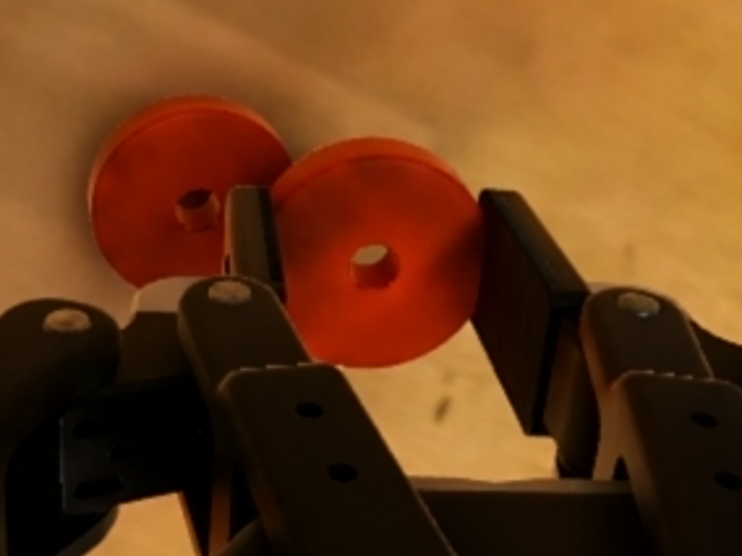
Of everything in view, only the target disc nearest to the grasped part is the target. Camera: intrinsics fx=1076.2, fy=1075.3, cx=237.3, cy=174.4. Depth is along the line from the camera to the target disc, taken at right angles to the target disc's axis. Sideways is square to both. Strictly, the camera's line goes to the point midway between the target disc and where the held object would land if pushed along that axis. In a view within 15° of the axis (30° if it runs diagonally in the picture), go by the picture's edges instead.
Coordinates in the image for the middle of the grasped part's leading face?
(365, 242)

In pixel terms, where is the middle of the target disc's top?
(198, 210)

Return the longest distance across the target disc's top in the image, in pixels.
213 px

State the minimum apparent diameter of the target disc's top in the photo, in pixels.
191 px

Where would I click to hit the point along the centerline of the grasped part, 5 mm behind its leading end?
(370, 256)

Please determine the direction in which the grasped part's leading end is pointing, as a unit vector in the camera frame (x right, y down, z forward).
[-0.03, -0.36, 0.93]

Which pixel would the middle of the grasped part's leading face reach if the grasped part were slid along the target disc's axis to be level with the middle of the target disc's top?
(334, 196)

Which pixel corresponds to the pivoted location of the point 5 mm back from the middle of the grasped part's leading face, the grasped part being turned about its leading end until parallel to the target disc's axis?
(374, 256)

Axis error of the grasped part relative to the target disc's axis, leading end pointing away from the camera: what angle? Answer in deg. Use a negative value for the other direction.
+5

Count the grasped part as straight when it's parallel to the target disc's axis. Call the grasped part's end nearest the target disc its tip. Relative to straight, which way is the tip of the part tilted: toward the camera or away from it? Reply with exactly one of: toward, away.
away

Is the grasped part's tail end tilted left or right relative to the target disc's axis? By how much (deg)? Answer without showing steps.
left, 7°

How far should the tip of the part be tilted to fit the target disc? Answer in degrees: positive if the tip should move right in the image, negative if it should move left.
-7°
